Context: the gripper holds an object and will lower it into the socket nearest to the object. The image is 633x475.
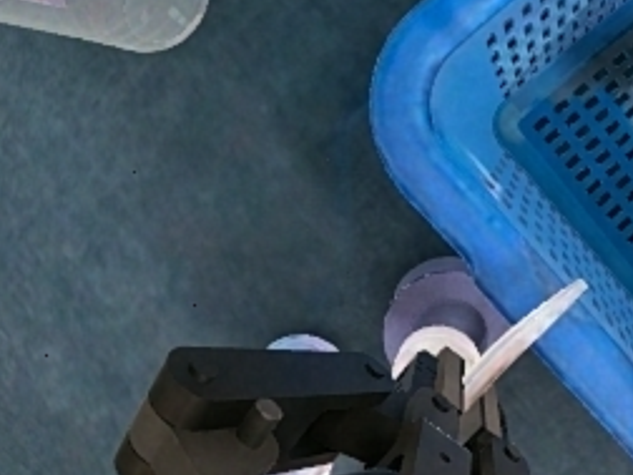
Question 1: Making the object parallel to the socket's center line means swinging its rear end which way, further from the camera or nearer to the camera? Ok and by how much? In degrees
Hard to tell from this view: probably between 26° nearer and 2° further. A closer look or another angle would help.
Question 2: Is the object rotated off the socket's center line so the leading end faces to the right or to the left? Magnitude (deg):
Unclear from this view: probably between 4° left and 24° right. A closer look or another angle would help.
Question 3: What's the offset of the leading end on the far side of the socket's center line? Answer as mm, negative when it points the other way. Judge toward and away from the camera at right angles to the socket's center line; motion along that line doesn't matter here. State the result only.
1.1
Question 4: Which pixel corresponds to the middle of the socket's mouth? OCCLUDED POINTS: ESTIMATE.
[448, 336]
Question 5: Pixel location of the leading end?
[439, 364]
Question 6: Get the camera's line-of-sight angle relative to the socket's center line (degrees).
16°
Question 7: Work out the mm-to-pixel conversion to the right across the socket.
2.4
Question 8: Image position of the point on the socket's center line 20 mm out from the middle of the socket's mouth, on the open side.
[448, 351]
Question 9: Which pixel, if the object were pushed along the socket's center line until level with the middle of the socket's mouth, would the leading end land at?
[440, 339]
